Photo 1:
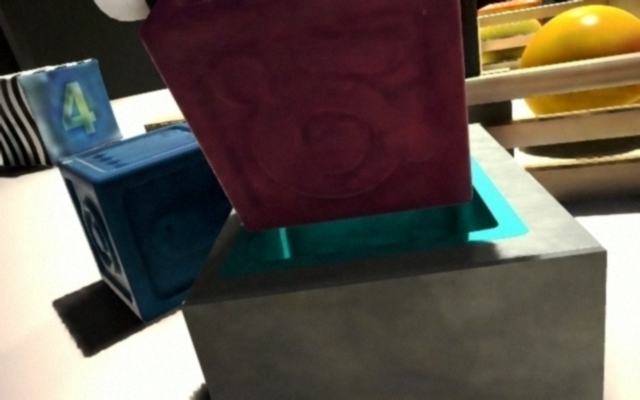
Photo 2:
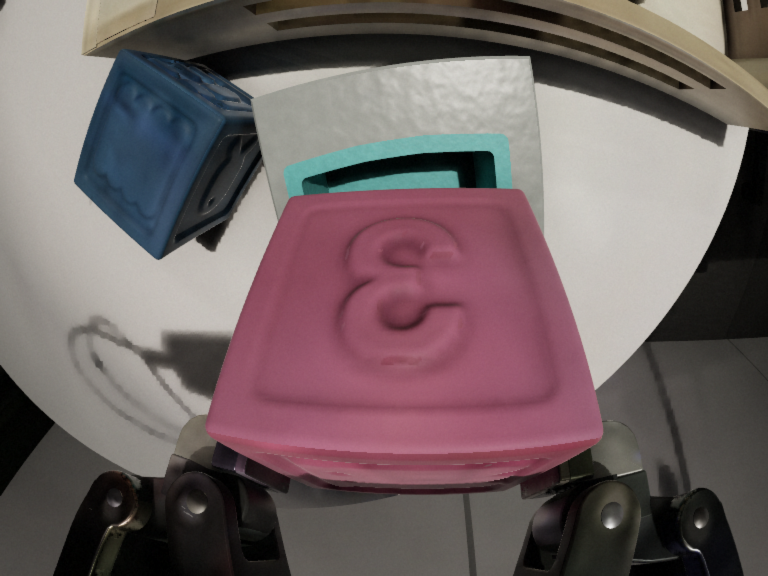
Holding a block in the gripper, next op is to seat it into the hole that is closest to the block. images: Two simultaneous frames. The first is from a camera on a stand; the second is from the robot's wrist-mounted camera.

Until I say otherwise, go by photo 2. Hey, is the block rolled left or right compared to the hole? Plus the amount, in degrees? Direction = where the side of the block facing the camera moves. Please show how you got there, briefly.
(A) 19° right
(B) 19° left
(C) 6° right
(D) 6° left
Across its leading end, its midline runs from (314, 272) to (505, 269)
Matched to the hole, that would run from (316, 278) to (506, 262)
So it's rolled about 6° right
=> C
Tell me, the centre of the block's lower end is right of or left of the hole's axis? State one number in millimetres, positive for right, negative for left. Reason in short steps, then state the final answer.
Leading end at (409, 270), hole at (409, 252)
Gap along the axis ≈ 14.4 mm
Pushed straight in, it lands at (408, 252)
Its miss has a component of 0.8 px left
Scale that way ≈ 3.25 px/mm
Offset = 0.8 / 3.25 = 0.2 mm
=> -0.2
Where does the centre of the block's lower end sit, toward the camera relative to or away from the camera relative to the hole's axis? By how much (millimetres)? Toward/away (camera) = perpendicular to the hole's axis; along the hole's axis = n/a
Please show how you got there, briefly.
Photo 2: leading end at (409, 270), hole at (409, 252)
Photo 1: leading end at (355, 146), hole at (364, 197)
Let g be the gap along the axis, d the offset away from photo 2's camera, and s the offset to the right in photo 2
s ≈ -0.2 mm
In photo 2 it looks 4.8 mm out along the axis: 0.34 g + 0.94 d = 4.8
In photo 1 it looks 13.4 mm out along the axis: 0.93 g - 0.37 d - 0.05 s = 13.4
Solving: g = 14.4 mm, d = -0.1 mm
=> toward, 0.1 mm
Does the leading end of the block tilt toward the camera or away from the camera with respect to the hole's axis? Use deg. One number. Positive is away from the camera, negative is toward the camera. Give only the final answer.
-23
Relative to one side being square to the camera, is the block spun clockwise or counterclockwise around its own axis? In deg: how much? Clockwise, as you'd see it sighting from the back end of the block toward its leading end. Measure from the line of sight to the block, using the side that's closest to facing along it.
counterclockwise, 2°
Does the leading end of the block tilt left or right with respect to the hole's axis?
right
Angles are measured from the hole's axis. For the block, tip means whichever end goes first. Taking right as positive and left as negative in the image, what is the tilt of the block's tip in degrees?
2°
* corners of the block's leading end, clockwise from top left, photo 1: (272, 105), (445, 73), (474, 206), (246, 236)
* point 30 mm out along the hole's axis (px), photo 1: (346, 87)
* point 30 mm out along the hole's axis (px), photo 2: (411, 298)
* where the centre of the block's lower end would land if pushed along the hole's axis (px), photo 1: (363, 197)
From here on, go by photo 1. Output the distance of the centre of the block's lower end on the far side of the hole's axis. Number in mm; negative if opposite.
+0.2
